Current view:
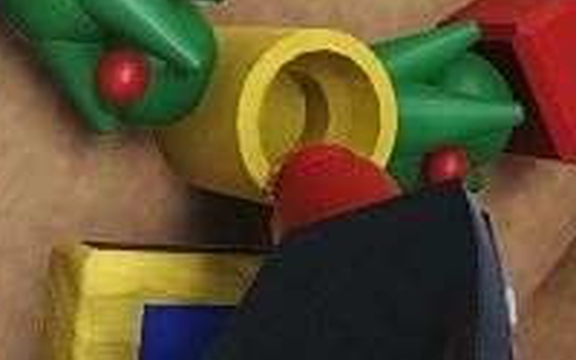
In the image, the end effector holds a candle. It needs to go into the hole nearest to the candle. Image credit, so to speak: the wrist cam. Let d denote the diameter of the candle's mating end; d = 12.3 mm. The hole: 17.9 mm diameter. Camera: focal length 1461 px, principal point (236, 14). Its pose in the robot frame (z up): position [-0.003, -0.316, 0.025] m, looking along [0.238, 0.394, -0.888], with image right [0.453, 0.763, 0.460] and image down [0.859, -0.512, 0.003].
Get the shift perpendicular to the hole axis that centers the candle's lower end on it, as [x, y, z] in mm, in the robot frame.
[-4.8, 6.5, 0.0]

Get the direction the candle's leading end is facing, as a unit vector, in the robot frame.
[-0.10, 0.39, -0.92]

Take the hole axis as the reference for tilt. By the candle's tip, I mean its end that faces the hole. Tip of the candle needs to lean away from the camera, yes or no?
No

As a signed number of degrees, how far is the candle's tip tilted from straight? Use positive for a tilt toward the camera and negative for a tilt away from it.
-14°

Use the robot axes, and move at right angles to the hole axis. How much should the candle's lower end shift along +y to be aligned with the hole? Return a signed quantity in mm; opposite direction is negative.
6.5

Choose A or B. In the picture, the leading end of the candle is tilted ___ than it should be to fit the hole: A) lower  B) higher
B

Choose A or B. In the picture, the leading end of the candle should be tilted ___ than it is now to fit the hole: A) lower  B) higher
A

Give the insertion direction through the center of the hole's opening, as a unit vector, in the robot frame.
[0.00, 0.00, -1.00]

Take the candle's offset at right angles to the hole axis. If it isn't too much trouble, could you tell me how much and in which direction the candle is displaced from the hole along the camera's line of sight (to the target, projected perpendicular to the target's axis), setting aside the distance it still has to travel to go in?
1.7 mm toward the camera

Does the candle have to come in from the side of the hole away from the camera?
No

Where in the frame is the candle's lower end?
(318, 183)

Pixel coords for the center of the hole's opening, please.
(320, 121)

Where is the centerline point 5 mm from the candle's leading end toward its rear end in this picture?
(327, 199)

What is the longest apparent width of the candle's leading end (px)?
96 px

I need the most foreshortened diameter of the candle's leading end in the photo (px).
86 px

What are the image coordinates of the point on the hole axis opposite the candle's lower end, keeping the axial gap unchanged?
(339, 123)

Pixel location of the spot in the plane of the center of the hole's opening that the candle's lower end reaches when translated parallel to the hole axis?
(299, 179)
